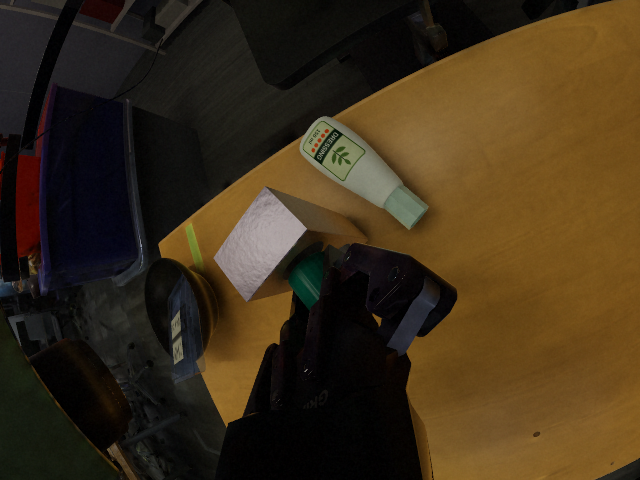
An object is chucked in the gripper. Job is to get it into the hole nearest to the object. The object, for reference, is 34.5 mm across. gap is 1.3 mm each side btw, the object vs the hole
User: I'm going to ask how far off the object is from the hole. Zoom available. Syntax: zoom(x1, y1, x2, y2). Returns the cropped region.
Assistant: zoom(250, 220, 350, 320)
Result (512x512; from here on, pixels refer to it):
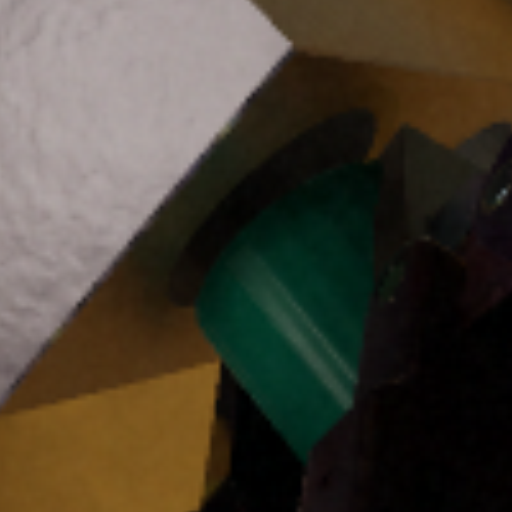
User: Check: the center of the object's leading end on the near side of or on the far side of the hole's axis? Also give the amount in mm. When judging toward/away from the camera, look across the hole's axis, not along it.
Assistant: Unclear from this view: probably between 0 mm and 11 mm to the far side. A closer look or another angle would help.
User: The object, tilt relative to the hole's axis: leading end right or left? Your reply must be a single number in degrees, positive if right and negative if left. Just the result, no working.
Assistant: +4
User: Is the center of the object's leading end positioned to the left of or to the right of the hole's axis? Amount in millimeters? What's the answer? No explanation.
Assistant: 1 mm left
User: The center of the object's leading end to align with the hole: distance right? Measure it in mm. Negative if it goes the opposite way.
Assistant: +1
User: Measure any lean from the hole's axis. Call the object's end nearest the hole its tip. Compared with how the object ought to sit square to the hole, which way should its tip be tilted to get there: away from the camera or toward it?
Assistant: Toward it
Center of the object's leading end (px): [297, 245]
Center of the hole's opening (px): [274, 210]
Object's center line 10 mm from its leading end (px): [341, 300]
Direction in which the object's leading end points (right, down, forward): [-0.59, -0.68, 0.44]
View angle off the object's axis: 67°
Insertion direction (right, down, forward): [-0.67, -0.68, 0.31]
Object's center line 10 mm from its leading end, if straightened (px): [347, 298]
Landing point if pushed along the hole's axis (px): [272, 218]
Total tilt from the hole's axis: 9°
